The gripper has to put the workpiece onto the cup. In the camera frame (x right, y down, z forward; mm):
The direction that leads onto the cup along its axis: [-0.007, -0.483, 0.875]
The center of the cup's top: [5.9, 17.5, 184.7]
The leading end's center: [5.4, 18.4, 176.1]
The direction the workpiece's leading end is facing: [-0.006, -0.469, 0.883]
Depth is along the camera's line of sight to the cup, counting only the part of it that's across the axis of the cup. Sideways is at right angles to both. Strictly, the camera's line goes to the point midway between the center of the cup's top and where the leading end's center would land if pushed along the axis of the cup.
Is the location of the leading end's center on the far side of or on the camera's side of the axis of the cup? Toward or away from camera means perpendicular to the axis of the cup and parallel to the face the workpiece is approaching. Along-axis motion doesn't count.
camera's side
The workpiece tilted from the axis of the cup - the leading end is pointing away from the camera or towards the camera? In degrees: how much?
away, 1°
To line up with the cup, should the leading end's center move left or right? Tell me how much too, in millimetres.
right, 0.4 mm
